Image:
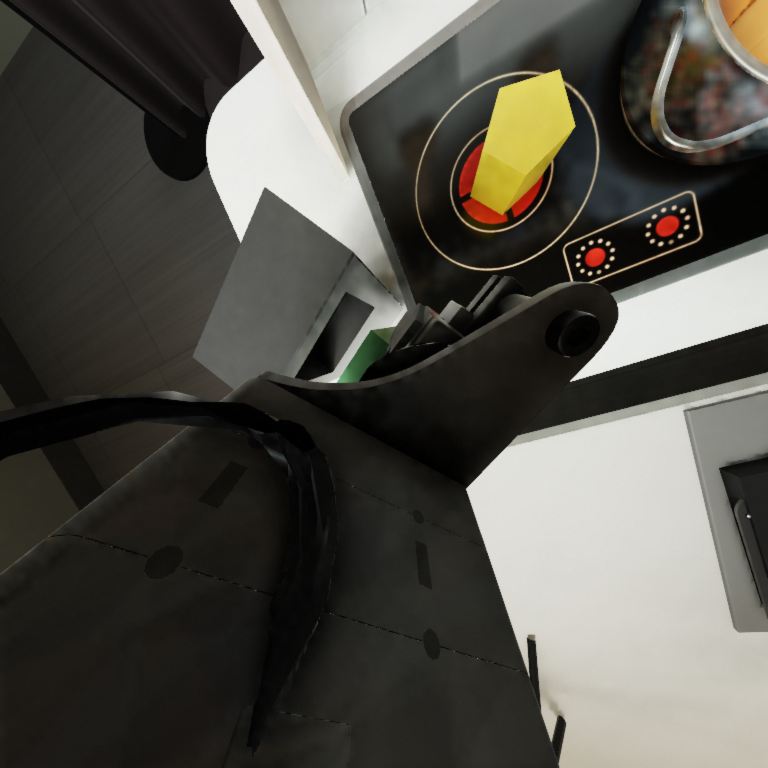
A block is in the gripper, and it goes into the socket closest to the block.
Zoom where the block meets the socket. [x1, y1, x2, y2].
[240, 250, 430, 440]
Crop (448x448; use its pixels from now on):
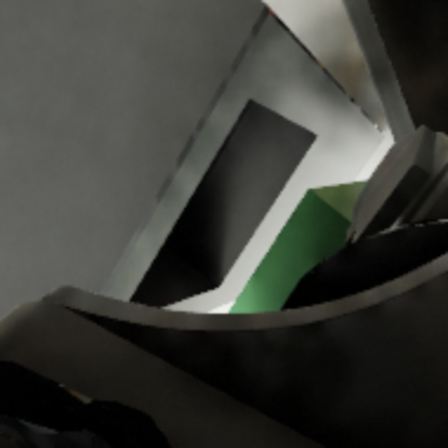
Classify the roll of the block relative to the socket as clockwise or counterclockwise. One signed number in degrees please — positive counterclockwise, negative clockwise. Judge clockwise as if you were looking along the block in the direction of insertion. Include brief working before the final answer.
Across its leading end, its midline runs from (240, 334) to (344, 182)
Matched to the socket, that would run from (235, 337) to (347, 182)
So it's rolled about 7° counterclockwise
Answer: 7
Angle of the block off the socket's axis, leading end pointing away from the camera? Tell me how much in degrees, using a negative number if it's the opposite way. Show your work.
If it were straight, the block would be seen about 80° from end-on
It's seen about 79° from end-on
Its tail end leans 80 - 79 = 1° toward the camera, so its leading end points away from the camera
Answer: 1
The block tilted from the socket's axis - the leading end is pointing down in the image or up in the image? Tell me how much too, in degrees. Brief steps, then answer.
Leading end at (288, 264)
10 mm back along its center line: (329, 297)
If it were straight, that would be at (330, 296)
The difference has a component of 1.5 px down in the image
At about 5.29 px/mm, that's 1.5 / 5.29 = 0.3 mm
Its tail end leans asin(0.3 / 10) = 2° that way, so its leading end points up in the image
Answer: 2 deg up
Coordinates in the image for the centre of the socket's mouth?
(230, 216)
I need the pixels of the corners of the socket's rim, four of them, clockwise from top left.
(249, 98), (318, 135), (219, 287), (114, 324)
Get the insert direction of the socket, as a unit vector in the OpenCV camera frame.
[-0.80, -0.60, 0.04]
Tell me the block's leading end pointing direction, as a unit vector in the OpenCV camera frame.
[-0.78, -0.63, 0.06]
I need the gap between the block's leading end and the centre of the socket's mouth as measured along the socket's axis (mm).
13.2
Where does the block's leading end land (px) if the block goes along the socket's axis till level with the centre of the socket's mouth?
(234, 222)
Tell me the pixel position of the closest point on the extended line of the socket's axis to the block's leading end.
(287, 260)
